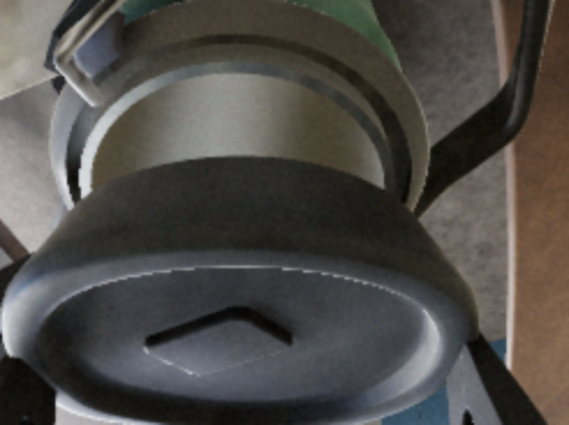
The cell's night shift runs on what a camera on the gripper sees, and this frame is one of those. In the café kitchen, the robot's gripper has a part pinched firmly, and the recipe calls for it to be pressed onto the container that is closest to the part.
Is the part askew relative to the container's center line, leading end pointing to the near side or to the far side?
near side
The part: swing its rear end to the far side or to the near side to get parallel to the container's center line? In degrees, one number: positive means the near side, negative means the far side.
9
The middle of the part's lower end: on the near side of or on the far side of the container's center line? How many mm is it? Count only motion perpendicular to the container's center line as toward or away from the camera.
3.8 mm to the far side
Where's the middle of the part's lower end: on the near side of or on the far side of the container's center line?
far side
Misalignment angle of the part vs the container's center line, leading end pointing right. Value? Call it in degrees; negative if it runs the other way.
-1
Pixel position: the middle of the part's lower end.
[232, 283]
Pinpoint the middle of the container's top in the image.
[236, 202]
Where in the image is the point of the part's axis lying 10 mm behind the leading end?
[232, 329]
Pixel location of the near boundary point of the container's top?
[243, 60]
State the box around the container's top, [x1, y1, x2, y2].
[78, 64, 393, 299]
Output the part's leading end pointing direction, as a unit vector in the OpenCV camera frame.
[0.01, -0.82, 0.57]
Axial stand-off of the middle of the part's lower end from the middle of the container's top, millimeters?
19.6 mm
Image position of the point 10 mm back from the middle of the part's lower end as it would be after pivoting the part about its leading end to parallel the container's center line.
[231, 325]
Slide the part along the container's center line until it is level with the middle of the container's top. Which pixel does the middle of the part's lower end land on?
[236, 214]
